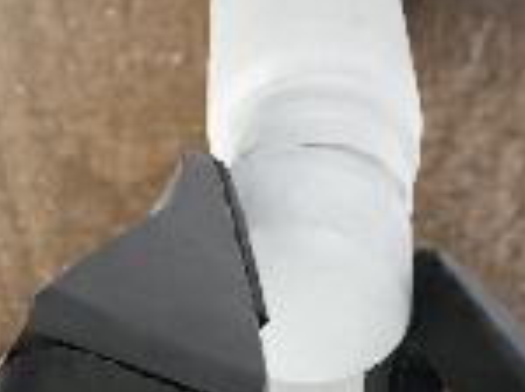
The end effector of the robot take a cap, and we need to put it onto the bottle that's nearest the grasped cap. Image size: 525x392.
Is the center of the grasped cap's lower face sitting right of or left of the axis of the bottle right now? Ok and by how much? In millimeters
2.6 mm left
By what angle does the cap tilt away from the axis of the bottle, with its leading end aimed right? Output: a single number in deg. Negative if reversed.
+5
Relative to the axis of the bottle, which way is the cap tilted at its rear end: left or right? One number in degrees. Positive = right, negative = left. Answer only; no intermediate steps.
-5
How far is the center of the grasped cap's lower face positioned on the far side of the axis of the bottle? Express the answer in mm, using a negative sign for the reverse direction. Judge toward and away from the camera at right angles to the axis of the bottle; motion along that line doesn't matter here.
-0.5
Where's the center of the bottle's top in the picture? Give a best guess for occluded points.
x=320, y=211
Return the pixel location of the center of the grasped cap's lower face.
x=303, y=227
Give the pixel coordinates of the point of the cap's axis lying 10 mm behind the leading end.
x=299, y=280
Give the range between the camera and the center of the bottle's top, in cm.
19.5 cm
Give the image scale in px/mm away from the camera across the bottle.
5.3
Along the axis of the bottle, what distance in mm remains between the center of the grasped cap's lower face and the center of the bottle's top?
3.6 mm
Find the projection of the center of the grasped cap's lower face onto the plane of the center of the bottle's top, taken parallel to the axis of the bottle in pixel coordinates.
x=302, y=209
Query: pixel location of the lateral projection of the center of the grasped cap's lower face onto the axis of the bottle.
x=322, y=229
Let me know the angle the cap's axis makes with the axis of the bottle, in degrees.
5
